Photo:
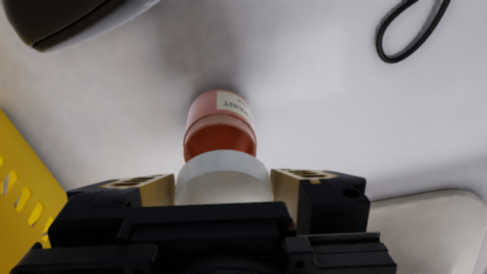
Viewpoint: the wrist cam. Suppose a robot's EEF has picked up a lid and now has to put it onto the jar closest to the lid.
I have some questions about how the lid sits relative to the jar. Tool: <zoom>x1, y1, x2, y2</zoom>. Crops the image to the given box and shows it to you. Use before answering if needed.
<zoom>120, 80, 310, 270</zoom>
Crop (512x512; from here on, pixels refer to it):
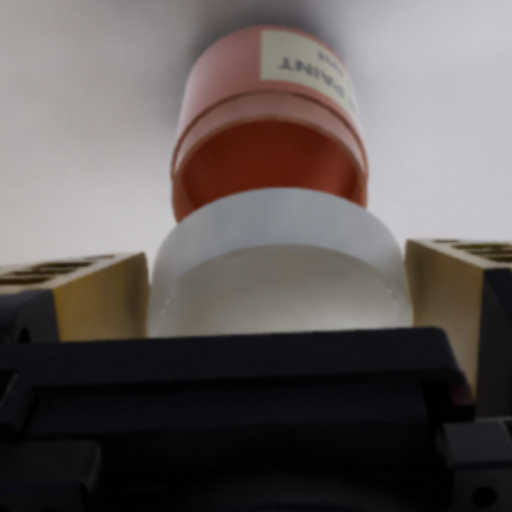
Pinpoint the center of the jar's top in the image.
(270, 201)
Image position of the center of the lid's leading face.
(279, 279)
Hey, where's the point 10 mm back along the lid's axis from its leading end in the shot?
(280, 316)
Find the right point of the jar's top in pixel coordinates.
(368, 200)
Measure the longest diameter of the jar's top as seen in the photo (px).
197 px
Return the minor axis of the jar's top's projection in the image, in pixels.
163 px
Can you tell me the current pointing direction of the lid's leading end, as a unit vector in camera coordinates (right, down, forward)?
[-0.07, -0.63, 0.77]
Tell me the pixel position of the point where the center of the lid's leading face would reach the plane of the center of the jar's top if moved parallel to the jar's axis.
(278, 202)
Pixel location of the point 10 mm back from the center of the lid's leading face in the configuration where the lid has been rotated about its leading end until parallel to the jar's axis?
(280, 310)
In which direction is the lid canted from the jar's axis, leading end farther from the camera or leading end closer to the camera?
closer
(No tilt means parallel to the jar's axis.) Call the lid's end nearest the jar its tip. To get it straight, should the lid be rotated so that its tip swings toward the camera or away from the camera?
Away from the camera
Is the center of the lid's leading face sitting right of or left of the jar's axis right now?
right
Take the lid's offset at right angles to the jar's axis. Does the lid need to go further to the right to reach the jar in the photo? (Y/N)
N
